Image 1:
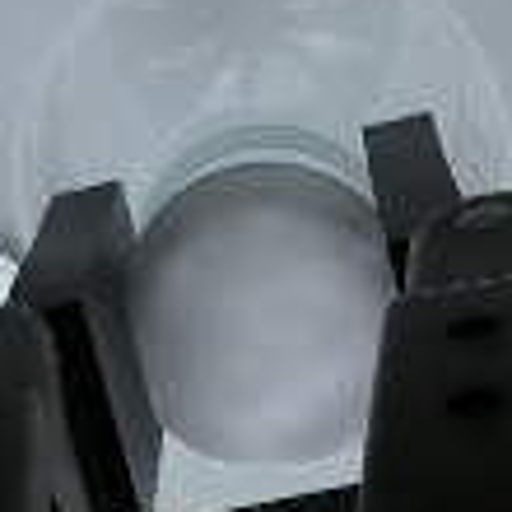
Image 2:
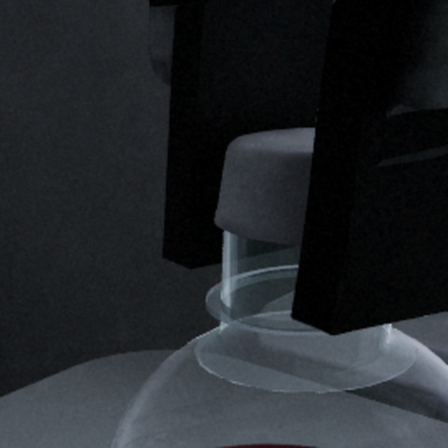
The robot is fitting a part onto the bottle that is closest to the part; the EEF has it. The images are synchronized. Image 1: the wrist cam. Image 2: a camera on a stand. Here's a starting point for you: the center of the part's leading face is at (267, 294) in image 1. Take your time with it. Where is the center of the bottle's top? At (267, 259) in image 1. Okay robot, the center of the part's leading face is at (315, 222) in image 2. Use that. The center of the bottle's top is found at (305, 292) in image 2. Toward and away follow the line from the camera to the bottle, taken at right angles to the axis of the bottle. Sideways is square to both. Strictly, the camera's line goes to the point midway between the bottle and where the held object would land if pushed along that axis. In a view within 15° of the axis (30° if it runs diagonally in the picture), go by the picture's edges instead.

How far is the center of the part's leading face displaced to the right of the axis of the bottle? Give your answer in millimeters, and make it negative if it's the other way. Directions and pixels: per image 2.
0.4
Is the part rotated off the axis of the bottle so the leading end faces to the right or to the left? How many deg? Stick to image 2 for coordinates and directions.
left, 6°
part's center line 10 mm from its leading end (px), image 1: (269, 339)
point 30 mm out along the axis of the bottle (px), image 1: (275, 361)
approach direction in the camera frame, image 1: [0.02, -0.16, 0.99]
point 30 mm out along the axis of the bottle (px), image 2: (326, 73)
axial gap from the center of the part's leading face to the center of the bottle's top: 10.5 mm
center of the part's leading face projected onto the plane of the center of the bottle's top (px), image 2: (308, 292)
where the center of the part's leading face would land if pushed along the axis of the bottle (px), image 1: (265, 263)
